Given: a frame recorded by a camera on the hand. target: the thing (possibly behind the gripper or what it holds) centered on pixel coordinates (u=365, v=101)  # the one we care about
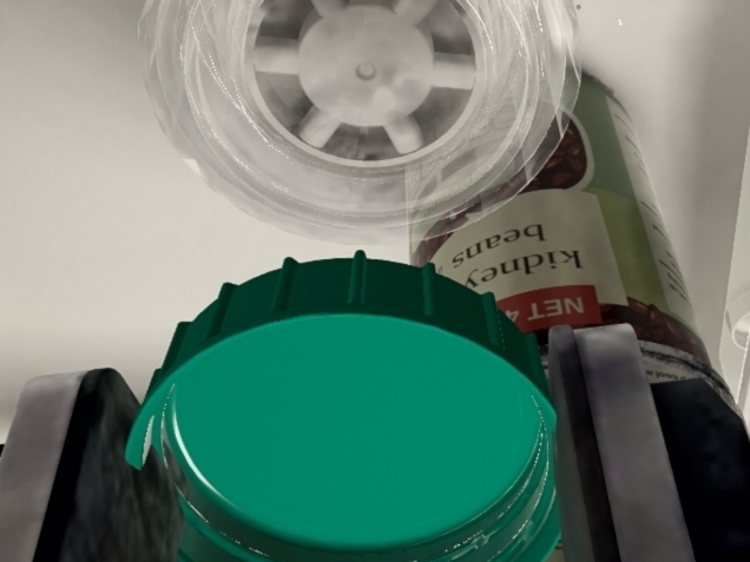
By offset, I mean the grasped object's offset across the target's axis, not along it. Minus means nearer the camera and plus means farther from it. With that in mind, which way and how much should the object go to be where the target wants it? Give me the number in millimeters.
-17.2 mm

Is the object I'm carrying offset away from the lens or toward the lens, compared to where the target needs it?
It's offset away from the lens.

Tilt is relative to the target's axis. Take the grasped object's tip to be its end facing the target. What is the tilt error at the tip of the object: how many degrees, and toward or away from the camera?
14° away from the camera

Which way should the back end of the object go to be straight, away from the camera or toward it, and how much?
Away from the camera, 14 degrees.

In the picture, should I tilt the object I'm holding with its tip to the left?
Yes

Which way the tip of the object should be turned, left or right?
It should be turned to the left.

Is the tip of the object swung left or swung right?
It's swung right.
